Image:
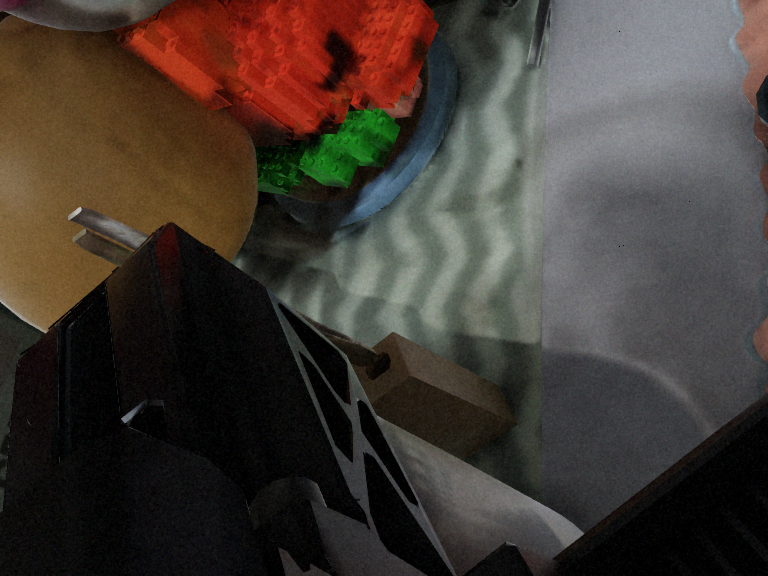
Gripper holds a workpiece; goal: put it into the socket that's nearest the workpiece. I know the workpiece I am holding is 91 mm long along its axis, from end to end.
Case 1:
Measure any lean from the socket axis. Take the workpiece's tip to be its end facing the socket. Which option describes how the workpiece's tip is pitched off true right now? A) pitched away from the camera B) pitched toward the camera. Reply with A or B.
A
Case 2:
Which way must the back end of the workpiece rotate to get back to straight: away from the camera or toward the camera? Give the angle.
Away from the camera, 12°
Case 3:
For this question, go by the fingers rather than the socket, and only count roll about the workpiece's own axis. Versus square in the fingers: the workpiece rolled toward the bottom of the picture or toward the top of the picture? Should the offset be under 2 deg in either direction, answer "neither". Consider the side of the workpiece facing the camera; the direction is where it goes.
Down
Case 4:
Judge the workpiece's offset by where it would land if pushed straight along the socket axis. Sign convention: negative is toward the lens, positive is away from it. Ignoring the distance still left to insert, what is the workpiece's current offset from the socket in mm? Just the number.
2
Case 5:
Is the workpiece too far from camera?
Yes
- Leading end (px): x=372, y=360
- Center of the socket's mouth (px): x=378, y=365
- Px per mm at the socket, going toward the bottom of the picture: 4.1
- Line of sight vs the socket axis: 42 deg
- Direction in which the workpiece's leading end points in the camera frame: [0.44, 0.30, 0.85]
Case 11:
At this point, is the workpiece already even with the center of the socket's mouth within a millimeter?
Yes
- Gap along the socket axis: 0 mm
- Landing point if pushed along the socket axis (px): x=373, y=361
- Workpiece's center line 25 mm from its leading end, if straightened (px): x=303, y=329
